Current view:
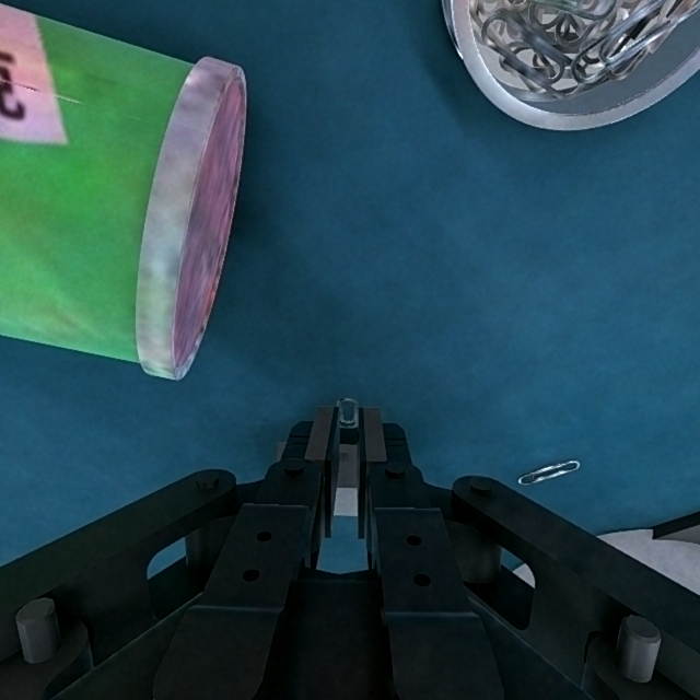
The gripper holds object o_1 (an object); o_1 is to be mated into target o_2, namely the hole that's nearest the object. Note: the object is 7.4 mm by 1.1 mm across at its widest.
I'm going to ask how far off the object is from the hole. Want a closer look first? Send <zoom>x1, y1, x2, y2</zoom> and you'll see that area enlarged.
<zoom>240, 340, 390, 490</zoom>
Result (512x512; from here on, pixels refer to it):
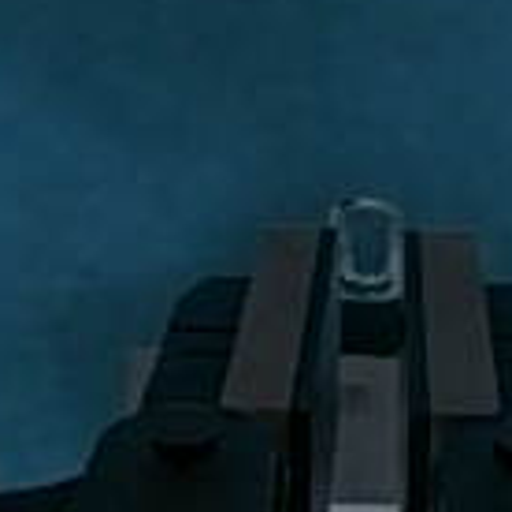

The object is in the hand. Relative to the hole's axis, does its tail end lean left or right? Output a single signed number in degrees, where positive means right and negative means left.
-2

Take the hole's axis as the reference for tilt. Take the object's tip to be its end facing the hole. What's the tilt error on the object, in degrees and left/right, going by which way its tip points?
2° right

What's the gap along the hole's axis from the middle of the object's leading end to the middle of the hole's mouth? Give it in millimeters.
24.6 mm

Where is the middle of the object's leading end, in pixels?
(364, 297)

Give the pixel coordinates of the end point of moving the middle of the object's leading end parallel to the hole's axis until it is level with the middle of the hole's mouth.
(340, 400)

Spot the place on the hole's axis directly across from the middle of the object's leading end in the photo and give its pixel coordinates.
(345, 294)

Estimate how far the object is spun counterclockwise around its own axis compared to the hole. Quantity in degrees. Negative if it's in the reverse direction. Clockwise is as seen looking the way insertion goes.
-2

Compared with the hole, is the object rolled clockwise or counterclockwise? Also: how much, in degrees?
2 degrees clockwise

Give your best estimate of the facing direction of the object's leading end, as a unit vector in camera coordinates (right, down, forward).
[-0.04, 0.44, 0.90]

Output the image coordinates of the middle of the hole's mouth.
(323, 397)

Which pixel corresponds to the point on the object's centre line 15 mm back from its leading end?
(369, 249)

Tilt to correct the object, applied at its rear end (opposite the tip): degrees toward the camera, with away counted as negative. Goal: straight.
-12°

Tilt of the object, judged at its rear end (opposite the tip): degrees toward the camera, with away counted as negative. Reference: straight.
12°

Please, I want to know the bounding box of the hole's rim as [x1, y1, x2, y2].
[280, 382, 366, 413]
